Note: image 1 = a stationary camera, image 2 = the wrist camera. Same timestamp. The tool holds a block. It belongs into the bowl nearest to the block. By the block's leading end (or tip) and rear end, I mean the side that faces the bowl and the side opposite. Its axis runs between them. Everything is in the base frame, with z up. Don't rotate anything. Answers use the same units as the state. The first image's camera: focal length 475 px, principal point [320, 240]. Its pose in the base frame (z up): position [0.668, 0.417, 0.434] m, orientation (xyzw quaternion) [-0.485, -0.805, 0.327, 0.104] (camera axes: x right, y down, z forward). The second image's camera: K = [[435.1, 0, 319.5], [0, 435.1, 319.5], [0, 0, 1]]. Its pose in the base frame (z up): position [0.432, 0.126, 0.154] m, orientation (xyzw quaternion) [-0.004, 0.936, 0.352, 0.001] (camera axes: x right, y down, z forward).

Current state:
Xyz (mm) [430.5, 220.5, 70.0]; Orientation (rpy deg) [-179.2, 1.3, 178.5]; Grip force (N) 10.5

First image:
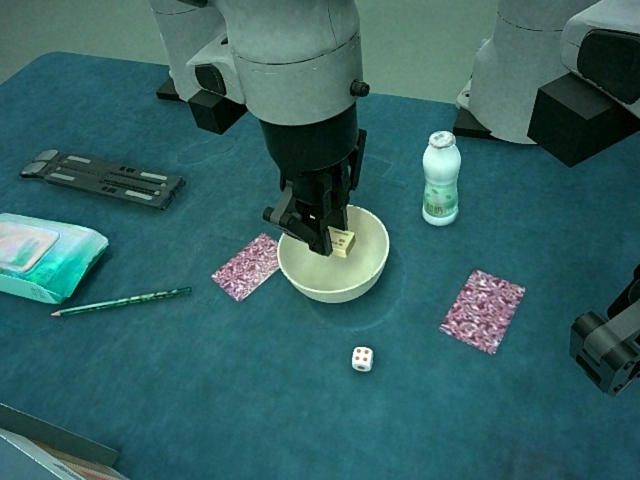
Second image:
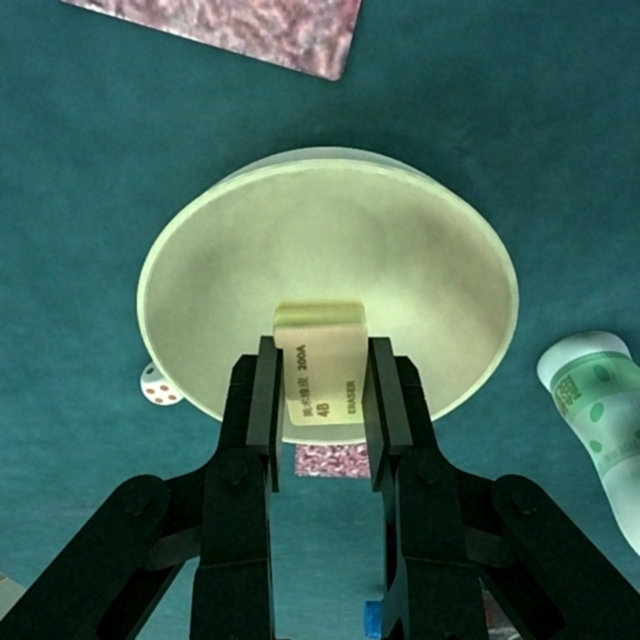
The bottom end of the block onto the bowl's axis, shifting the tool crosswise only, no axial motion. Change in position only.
[-0.8, -1.4, 0.0]
